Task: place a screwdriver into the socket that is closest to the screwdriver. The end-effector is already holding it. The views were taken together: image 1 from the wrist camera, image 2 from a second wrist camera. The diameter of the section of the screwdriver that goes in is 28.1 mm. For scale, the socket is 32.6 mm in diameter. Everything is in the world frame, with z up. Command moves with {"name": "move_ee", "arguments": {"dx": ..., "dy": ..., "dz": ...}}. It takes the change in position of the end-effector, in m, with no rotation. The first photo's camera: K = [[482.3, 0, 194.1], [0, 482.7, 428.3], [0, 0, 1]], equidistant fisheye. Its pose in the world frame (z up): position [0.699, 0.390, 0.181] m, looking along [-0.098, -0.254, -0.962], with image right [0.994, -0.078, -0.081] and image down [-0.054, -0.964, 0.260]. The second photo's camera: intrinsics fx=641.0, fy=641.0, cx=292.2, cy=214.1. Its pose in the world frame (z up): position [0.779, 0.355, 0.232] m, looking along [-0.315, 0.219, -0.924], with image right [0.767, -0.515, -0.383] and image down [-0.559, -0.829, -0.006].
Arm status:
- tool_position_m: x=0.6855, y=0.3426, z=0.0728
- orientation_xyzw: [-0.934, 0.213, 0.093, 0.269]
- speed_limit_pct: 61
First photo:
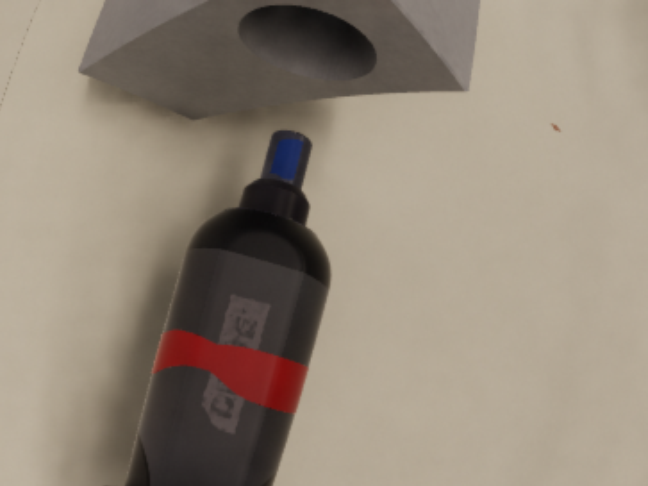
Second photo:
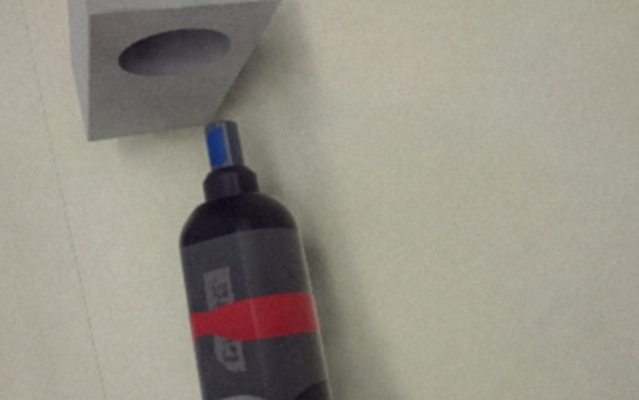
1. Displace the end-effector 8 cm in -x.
{"name": "move_ee", "arguments": {"dx": -0.0800, "dy": 0.0000, "dz": 0.0000}}
